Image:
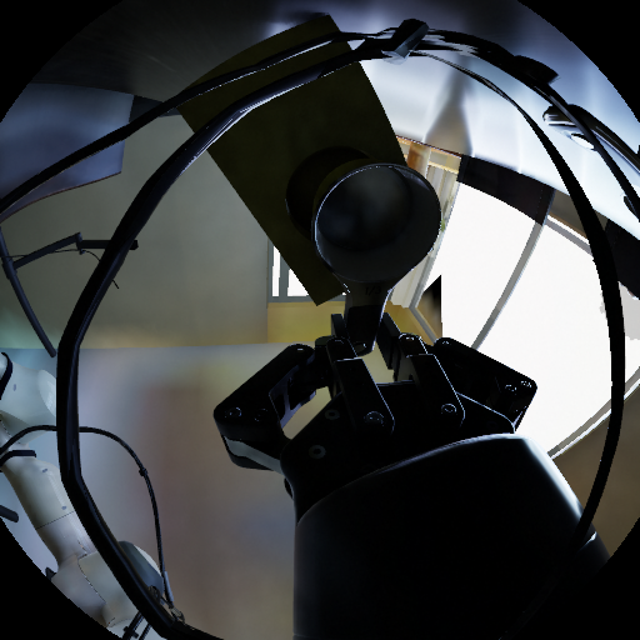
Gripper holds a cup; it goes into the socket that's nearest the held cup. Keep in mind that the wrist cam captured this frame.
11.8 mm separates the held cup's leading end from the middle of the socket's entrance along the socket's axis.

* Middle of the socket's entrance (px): [341, 199]
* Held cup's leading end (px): [364, 207]
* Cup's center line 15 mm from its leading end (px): [373, 218]
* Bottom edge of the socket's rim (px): [339, 247]
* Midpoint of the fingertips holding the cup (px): [359, 326]
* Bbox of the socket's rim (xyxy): [285, 146, 392, 247]
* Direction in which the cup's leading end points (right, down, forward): [-0.13, -0.72, 0.69]
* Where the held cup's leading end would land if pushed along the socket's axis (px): [359, 202]
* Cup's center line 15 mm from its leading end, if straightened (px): [373, 216]

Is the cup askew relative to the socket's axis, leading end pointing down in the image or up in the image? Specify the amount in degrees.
Up, 5°

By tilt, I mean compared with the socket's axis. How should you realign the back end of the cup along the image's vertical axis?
Tilt it up

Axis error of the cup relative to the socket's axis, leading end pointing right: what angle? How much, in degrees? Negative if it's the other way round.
0

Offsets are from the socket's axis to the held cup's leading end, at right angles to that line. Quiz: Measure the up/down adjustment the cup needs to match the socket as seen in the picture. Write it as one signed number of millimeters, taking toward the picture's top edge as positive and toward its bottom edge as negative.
+2 mm

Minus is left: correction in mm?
-11 mm
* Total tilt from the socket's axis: 5°
